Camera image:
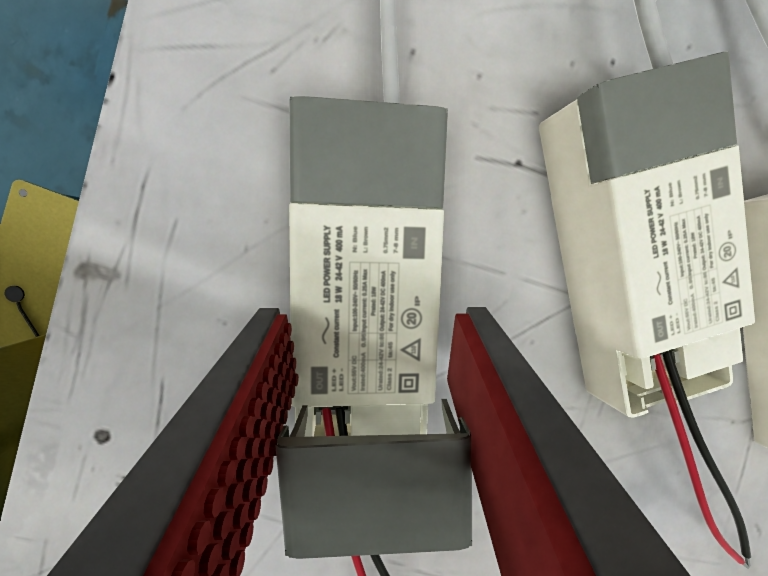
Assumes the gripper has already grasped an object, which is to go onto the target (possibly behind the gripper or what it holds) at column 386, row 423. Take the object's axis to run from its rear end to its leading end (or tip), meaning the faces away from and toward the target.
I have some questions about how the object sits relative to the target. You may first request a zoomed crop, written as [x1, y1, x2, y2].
[270, 370, 470, 570]
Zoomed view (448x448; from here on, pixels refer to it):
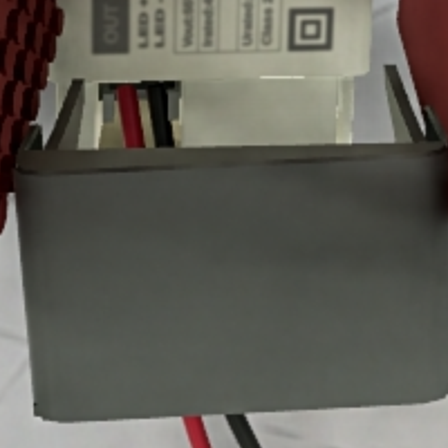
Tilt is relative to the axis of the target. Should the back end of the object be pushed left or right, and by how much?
Right, 5°
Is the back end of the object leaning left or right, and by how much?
Left, 5°
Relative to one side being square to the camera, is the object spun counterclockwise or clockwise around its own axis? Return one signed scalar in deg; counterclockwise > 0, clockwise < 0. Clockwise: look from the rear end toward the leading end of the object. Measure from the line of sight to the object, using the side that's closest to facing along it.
3
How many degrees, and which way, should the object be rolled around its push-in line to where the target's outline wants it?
3° clockwise.
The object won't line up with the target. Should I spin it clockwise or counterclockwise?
Spin it 3° clockwise.
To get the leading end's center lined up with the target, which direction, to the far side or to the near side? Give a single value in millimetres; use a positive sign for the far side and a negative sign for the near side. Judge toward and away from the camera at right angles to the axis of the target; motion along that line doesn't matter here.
1.2
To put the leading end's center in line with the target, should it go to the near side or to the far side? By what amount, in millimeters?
1.2 mm to the far side
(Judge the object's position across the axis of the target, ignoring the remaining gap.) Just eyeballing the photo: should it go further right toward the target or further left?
It should go further right.
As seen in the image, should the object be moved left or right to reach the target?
Right
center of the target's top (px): [261, 118]
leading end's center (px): [238, 163]
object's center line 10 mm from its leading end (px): [238, 224]
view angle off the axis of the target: 30 deg
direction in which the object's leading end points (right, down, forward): [-0.02, -0.13, 0.99]
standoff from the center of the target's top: 10.1 mm
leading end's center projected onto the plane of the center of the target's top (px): [231, 115]
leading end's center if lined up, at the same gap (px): [271, 166]
